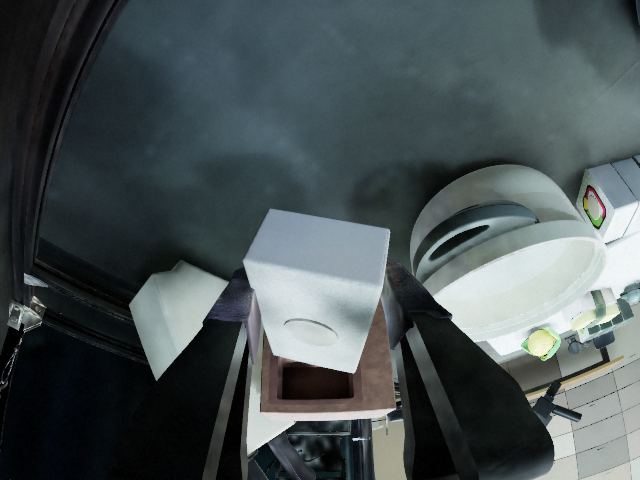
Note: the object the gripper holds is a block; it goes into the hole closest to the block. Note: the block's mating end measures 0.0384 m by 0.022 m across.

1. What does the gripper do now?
Swing the block's tail end 3.9° down in the image, pivoting on its leading end. Turn it 15.0° counterclockwise, as seen from its tail end. Move the block 2.0 mm left and 9.2 mm down in the image. Then guide it straight in.

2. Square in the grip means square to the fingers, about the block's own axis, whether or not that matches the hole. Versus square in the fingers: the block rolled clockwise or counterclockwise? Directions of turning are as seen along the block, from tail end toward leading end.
Clockwise

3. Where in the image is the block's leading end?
[318, 343]

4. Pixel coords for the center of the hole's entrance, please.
[315, 377]

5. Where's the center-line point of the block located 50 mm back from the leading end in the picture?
[318, 285]

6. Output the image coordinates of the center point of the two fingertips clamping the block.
[321, 265]

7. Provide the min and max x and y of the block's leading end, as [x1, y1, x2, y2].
[272, 315, 363, 374]

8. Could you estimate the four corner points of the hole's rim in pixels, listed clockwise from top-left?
[278, 356], [351, 355], [354, 398], [277, 399]

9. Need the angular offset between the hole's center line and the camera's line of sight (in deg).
12.6°

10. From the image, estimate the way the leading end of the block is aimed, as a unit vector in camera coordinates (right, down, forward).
[0.00, 0.66, 0.75]

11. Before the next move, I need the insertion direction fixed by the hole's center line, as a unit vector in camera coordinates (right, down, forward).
[0.00, 0.61, 0.79]

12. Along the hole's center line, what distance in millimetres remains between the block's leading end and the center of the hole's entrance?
Unclear when looking along the axis: probably 20 to 39 mm. A side view would help.

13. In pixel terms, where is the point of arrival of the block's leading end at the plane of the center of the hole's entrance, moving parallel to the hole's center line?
[318, 361]

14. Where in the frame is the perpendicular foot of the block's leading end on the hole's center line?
[314, 362]
